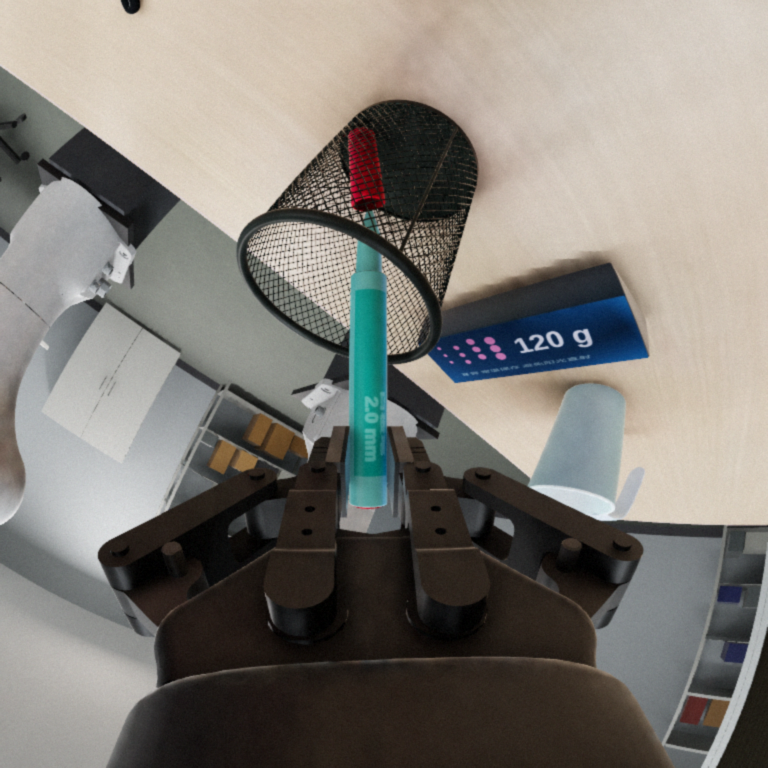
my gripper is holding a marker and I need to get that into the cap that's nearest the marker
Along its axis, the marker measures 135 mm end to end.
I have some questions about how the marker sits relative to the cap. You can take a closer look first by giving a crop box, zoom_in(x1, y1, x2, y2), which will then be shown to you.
zoom_in(320, 170, 420, 270)
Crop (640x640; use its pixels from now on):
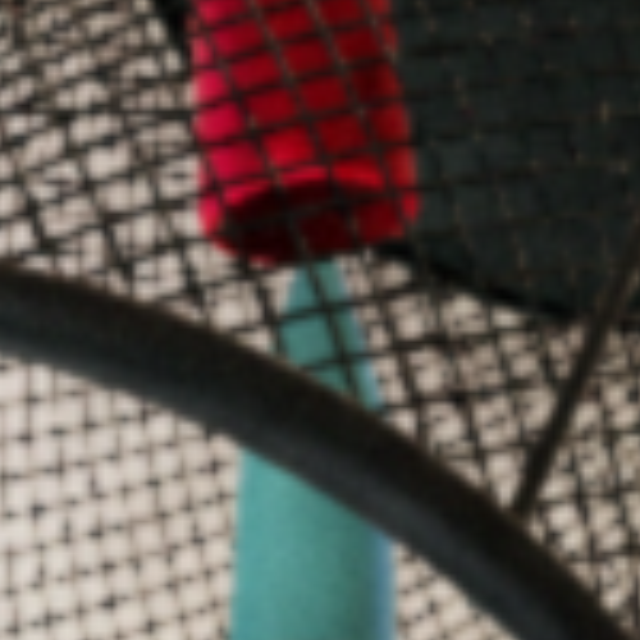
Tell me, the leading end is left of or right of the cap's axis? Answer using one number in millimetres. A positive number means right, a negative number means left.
+0.4
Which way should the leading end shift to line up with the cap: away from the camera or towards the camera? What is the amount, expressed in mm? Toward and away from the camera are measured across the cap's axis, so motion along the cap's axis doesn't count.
towards, 0.4 mm
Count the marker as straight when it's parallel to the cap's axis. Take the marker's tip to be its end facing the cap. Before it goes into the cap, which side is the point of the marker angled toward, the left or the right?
It's angled toward the right.
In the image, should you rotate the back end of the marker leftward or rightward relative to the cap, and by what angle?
Rightward, 6°
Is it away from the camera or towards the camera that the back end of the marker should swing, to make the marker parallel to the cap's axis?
away
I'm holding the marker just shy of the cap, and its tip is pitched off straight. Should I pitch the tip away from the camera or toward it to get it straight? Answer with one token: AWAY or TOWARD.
TOWARD
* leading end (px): (318,261)
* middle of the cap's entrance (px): (309,221)
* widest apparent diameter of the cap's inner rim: 184 px
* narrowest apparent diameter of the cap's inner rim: 79 px
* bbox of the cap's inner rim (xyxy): [218, 179, 401, 260]
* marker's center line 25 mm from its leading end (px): (314,554)
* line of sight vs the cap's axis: 64°
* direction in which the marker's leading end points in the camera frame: [0.00, -0.99, 0.10]
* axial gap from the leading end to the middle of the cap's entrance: 3.3 mm
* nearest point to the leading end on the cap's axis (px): (313,259)
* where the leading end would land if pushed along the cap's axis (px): (314,223)
